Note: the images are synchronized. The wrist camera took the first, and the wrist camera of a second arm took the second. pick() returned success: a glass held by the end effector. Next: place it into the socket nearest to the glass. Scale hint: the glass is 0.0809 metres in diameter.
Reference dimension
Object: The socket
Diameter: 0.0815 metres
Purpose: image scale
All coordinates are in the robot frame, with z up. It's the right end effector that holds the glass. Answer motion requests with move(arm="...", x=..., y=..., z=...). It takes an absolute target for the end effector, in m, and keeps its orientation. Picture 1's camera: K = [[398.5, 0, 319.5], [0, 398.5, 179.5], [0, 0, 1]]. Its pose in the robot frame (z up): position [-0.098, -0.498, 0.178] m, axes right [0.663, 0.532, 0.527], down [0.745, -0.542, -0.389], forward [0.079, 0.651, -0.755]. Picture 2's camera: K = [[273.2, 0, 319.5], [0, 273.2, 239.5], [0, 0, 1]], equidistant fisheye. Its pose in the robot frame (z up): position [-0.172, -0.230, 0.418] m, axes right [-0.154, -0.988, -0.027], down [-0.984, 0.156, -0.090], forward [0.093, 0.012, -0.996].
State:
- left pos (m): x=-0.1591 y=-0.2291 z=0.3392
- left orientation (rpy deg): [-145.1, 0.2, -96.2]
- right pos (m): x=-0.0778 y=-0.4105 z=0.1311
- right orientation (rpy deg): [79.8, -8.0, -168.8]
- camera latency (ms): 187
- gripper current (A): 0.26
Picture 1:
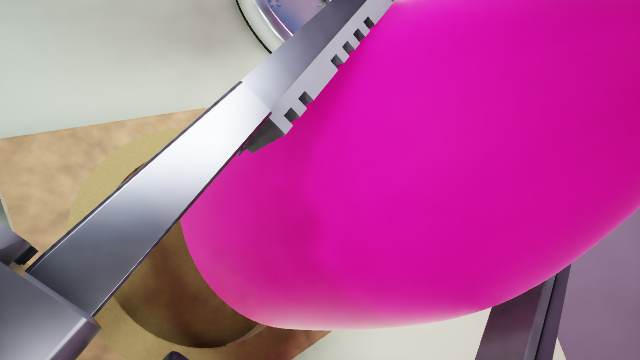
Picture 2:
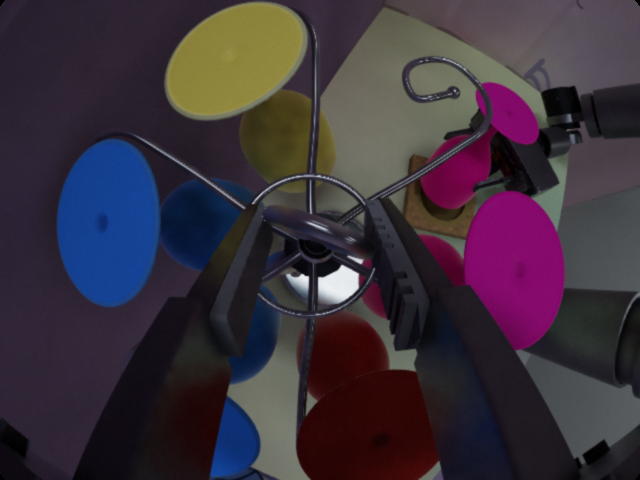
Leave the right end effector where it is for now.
move(arm="right", x=-0.0778, y=-0.4105, z=0.1311)
